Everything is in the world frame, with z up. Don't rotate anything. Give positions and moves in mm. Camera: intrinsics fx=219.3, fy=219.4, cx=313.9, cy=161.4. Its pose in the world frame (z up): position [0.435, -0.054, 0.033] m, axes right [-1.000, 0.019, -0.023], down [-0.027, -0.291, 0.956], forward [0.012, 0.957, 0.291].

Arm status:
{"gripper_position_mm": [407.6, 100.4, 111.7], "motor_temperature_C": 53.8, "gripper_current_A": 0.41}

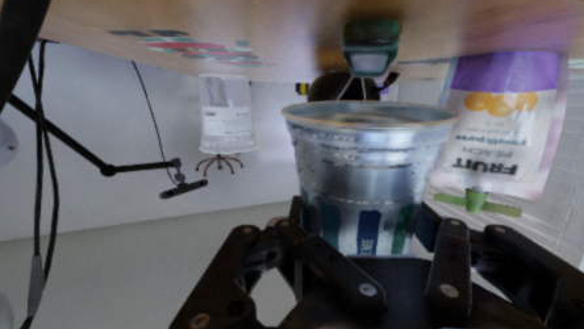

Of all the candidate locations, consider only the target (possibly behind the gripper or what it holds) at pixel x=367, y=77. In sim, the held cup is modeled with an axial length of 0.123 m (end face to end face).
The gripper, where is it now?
[407.6, 100.4, 111.7]
